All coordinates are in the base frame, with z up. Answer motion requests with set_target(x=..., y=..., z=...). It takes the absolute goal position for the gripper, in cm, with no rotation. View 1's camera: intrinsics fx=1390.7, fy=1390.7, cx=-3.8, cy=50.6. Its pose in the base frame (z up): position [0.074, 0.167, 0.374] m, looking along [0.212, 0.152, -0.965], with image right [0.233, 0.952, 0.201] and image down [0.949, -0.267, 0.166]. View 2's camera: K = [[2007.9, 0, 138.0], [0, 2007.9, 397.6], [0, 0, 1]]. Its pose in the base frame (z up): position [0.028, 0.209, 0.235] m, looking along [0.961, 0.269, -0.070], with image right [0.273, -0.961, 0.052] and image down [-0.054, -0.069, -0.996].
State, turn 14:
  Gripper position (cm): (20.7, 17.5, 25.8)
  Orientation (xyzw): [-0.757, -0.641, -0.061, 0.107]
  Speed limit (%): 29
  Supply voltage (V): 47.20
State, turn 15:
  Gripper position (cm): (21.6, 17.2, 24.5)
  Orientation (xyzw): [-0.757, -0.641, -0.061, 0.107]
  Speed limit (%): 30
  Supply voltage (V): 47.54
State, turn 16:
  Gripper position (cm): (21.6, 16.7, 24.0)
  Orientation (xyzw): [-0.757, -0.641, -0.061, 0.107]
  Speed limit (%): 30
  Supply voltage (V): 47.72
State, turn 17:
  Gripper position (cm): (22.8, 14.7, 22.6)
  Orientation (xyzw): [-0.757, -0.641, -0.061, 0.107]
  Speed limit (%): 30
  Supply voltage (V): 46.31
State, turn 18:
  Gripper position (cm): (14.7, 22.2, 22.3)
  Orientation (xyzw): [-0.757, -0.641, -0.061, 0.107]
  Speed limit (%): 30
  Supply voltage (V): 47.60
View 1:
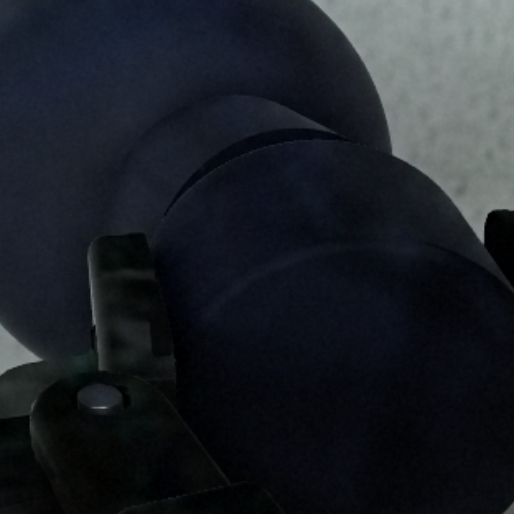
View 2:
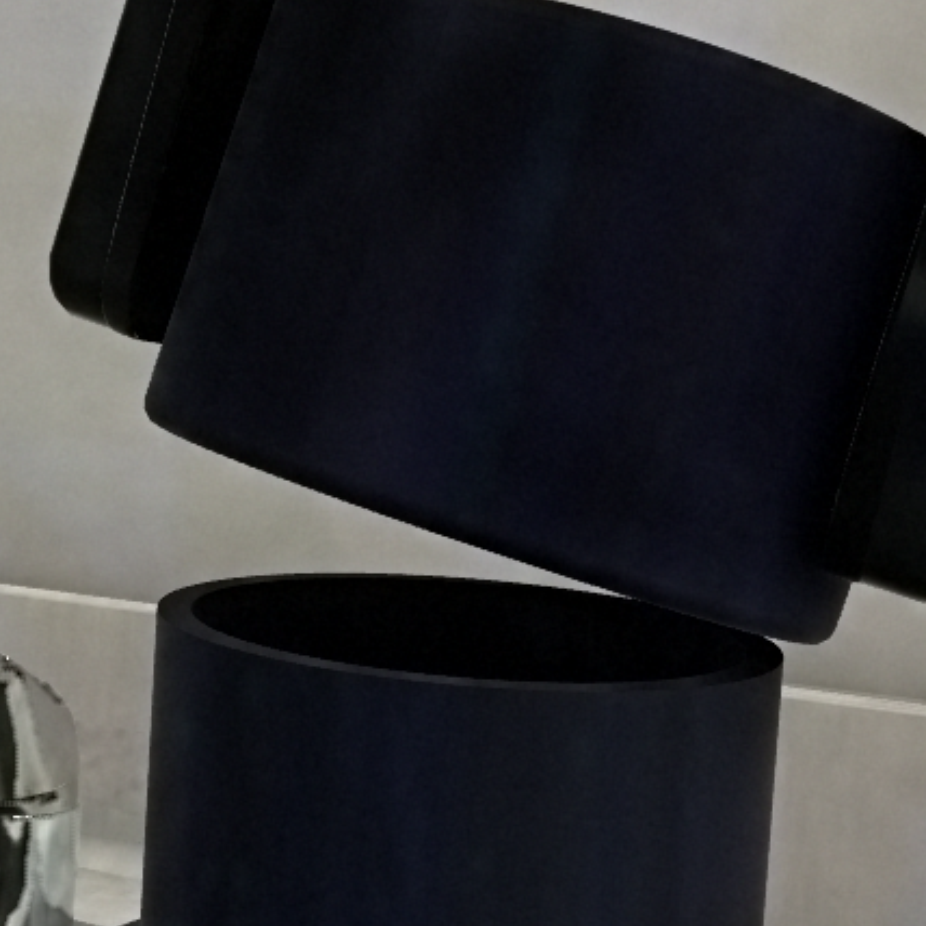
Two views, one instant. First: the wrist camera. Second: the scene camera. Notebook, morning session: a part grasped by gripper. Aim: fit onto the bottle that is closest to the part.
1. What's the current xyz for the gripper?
(14.7, 22.2, 22.3)
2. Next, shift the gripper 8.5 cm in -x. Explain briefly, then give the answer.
Now at (14.7, 22.2, 22.3)
Move by (-8.5, 0.0, 0.0)
x: 14.7 - 8.5 = 6.2
y: 22.2 + 0.0 = 22.2
z: 22.3 + 0.0 = 22.3
So: set_target(x=6.2, y=22.2, z=22.3)
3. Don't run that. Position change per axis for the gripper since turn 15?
(-6.9, 5.0, -2.2)
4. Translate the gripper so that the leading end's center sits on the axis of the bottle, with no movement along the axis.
set_target(x=14.5, y=22.2, z=22.3)
